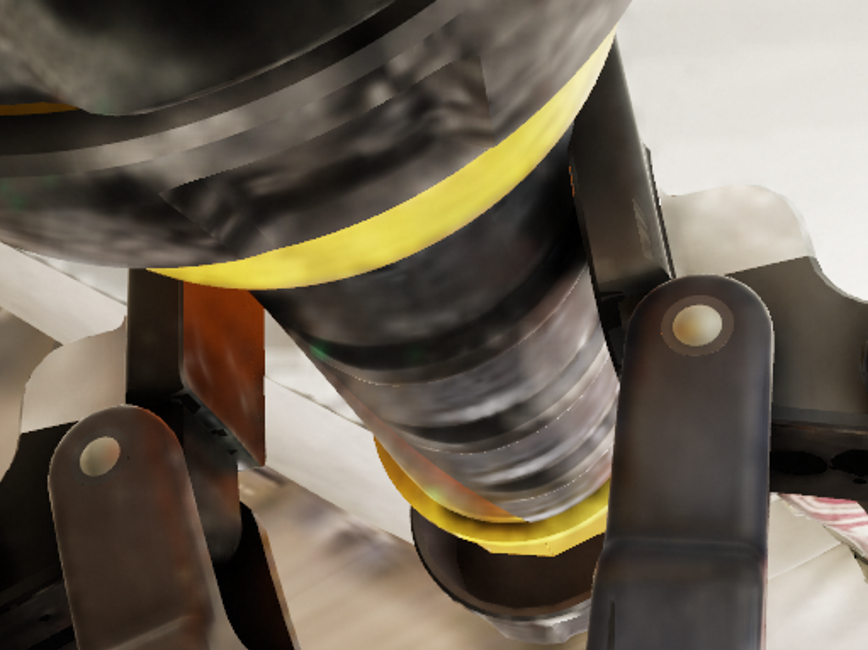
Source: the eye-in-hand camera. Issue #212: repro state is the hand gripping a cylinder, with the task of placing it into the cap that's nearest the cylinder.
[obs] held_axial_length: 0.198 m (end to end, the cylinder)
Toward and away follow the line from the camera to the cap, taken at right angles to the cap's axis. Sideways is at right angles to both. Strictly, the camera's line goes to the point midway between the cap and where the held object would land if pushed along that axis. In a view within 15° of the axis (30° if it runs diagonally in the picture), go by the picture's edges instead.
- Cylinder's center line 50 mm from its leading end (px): (485, 352)

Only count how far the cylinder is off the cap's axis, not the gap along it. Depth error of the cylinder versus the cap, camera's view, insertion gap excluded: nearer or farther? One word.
farther
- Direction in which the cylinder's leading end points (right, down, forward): [0.23, 0.30, 0.93]
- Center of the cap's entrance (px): (530, 498)
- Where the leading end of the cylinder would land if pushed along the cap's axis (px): (548, 479)

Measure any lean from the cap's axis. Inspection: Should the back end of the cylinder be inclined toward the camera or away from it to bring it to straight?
The back end should be inclined 11° away from the camera.

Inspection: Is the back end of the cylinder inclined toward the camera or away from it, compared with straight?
The back end is inclined 11° toward the camera.
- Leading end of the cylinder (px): (531, 440)
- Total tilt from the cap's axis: 11°
